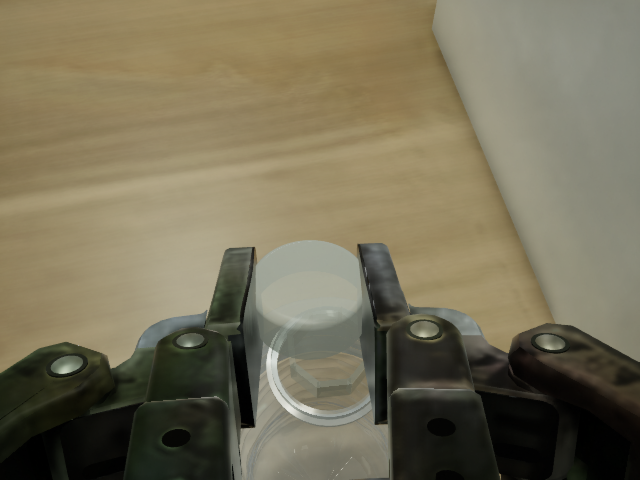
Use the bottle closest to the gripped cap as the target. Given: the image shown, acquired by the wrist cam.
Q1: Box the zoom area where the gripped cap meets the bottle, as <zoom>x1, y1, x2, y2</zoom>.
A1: <zoom>190, 200, 430, 440</zoom>
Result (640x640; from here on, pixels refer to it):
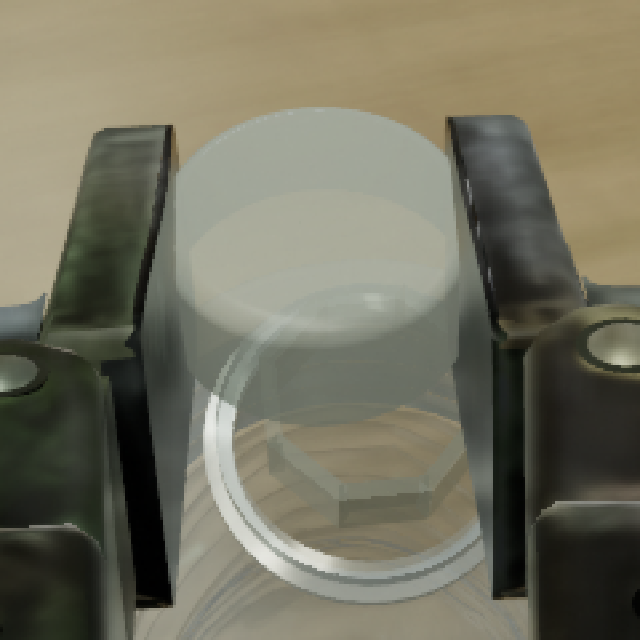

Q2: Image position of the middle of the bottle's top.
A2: (372,388)

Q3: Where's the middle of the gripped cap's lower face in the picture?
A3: (320,301)

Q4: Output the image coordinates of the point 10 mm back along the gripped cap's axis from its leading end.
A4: (316,219)

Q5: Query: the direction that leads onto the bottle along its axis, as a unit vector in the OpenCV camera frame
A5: [-0.01, 0.49, 0.87]

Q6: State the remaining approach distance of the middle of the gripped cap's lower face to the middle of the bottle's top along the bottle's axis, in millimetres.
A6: 7.4 mm

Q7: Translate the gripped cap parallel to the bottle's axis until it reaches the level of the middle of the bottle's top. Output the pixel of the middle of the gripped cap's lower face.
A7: (321,335)

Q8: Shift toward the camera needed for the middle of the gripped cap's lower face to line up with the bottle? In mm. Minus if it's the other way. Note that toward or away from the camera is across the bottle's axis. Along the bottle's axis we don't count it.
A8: 4.8

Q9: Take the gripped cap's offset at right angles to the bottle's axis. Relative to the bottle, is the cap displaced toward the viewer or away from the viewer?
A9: Away from the viewer

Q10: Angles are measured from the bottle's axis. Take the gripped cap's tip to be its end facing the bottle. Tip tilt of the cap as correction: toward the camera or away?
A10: As correction, the tip should be tilted 16° away from the camera.

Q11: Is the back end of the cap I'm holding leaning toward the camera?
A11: No.

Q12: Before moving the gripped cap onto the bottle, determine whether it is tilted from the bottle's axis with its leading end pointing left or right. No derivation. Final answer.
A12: right

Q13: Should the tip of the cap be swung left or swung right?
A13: It should be swung left.

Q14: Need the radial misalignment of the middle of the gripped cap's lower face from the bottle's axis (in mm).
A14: 6.6 mm
